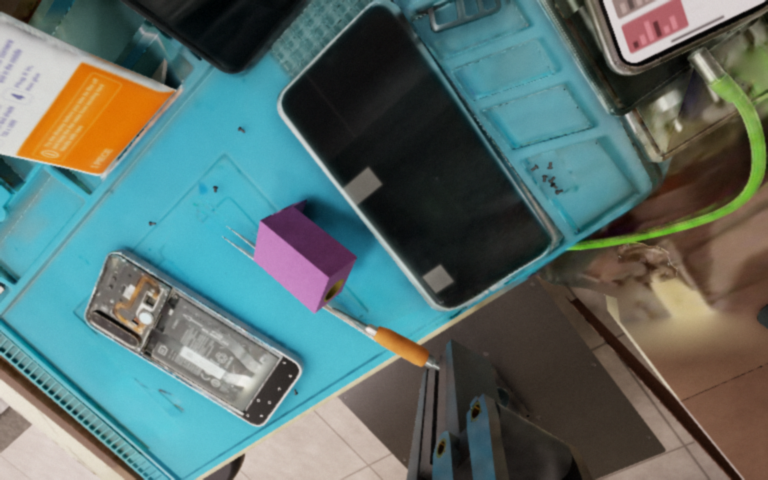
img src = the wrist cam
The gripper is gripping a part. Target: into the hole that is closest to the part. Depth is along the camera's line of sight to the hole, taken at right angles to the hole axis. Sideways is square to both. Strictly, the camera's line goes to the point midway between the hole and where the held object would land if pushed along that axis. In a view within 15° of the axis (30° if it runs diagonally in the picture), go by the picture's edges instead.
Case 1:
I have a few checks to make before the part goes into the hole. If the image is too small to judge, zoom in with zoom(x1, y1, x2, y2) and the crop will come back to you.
zoom(260, 220, 400, 360)
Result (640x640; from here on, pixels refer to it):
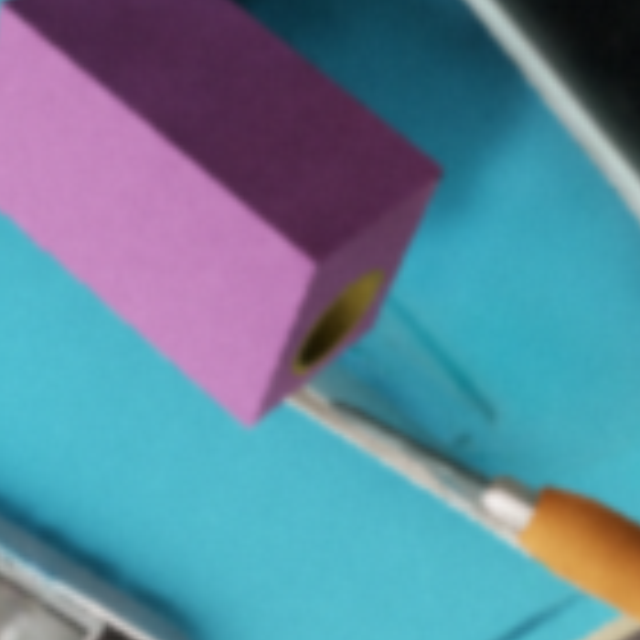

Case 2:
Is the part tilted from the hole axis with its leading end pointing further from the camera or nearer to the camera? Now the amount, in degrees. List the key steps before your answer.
If it were straight, the part would be seen about 77° from end-on
It's seen about 90° from end-on
Its tail end leans 90 - 77 = 13° further from the camera, so its leading end points nearer to the camera
So: nearer, 13°

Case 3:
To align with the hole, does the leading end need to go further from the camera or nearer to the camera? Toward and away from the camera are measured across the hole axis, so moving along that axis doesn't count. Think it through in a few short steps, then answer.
Leading end at (328, 402), hole at (338, 322)
Gap along the axis ≈ 6.9 mm
Pushed straight in, it lands at (281, 362)
Its miss has a component of 16.6 px nearer to the camera
Scale that way ≈ 2.29 px/mm
Offset = 16.6 / 2.29 = 7.2 mm
So: further

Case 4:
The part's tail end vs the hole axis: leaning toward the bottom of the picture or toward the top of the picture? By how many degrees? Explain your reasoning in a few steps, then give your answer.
Leading end at (328, 402)
30 mm back along its center line: (569, 533)
If it were straight, that would be at (541, 585)
The difference has a component of 57.2 px toward the top of the picture
At about 9.66 px/mm, that's 57.2 / 9.66 = 5.9 mm
Its tail end leans asin(5.9 / 30) = 11° that way, so its leading end points toward the bottom of the picture
So: up, 11°

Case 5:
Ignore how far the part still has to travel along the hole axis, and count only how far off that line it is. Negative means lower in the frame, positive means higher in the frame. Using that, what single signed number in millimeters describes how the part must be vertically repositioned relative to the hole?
+7.4 mm

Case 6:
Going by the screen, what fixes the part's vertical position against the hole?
Bring it higher
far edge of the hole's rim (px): (347, 331)
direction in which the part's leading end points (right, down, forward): [-0.87, -0.49, -0.04]
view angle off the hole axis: 75°
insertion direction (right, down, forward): [-0.78, -0.59, 0.23]
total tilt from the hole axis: 17°
